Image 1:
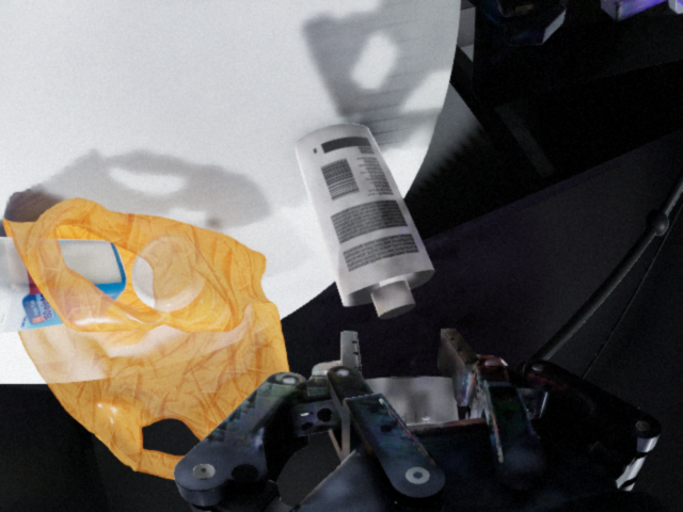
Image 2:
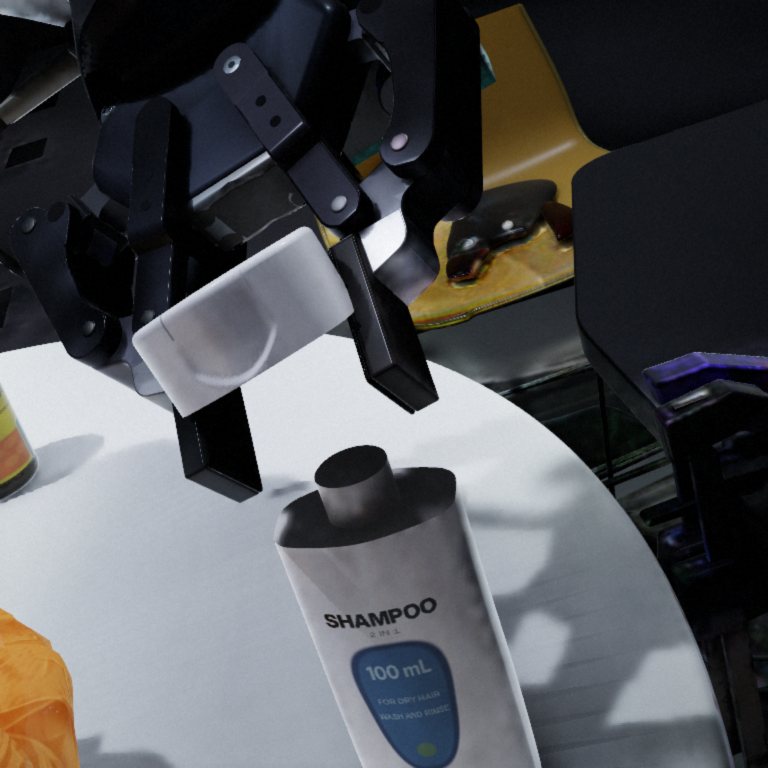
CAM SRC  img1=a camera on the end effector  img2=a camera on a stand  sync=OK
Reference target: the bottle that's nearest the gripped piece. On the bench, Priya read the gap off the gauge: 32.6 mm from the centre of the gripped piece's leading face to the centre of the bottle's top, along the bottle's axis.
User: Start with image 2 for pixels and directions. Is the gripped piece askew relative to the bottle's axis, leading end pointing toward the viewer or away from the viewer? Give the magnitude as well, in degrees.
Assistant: toward, 17°
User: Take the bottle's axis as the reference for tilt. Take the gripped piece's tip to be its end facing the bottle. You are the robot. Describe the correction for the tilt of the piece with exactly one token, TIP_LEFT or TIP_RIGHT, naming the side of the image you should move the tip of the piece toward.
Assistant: TIP_LEFT
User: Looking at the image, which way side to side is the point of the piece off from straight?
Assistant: Right
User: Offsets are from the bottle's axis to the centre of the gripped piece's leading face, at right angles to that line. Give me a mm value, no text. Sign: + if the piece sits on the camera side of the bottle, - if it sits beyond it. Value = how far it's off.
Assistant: 2.5
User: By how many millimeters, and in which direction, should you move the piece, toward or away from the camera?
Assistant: 2.5 mm away from the camera
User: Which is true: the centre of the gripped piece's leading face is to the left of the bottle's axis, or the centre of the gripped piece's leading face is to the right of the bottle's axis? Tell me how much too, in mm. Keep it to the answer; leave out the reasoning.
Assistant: left, 9.1 mm
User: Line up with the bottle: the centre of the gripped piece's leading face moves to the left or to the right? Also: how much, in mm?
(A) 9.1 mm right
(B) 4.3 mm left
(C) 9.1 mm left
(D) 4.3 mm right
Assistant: A
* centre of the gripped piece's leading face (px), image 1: [402, 385]
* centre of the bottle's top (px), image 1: [397, 311]
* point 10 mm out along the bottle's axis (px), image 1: [405, 331]
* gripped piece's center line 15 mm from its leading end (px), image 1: [404, 417]
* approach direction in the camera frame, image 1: [-0.29, -0.87, 0.40]
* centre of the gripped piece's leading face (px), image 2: [270, 361]
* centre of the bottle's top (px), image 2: [350, 465]
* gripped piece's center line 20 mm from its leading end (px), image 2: [220, 285]
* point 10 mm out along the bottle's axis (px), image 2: [337, 429]
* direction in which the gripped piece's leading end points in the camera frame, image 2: [0.53, 0.83, 0.15]
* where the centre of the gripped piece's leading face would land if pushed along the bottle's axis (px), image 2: [315, 483]
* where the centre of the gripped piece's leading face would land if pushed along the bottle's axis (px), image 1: [380, 319]
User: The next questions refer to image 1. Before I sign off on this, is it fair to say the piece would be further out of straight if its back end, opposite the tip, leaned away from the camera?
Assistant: No
